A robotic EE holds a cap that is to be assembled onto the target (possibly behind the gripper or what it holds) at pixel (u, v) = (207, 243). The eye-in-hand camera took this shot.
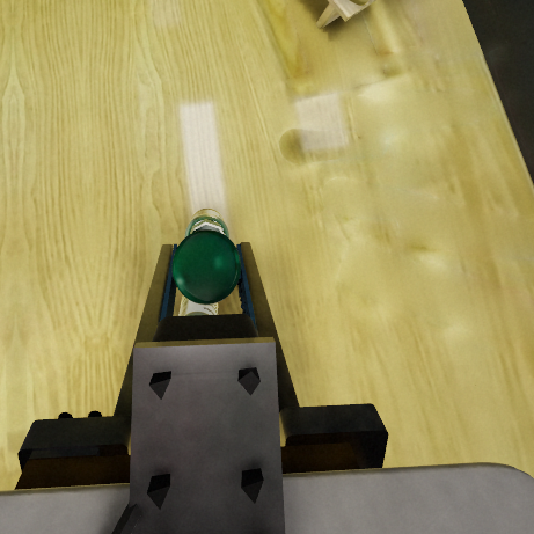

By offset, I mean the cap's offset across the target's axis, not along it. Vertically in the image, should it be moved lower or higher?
Higher
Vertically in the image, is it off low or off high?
Low
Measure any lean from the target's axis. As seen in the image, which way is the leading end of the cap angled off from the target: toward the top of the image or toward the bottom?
bottom
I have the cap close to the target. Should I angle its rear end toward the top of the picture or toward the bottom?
Bottom
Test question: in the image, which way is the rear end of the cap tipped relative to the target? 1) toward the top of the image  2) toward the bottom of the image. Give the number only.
1
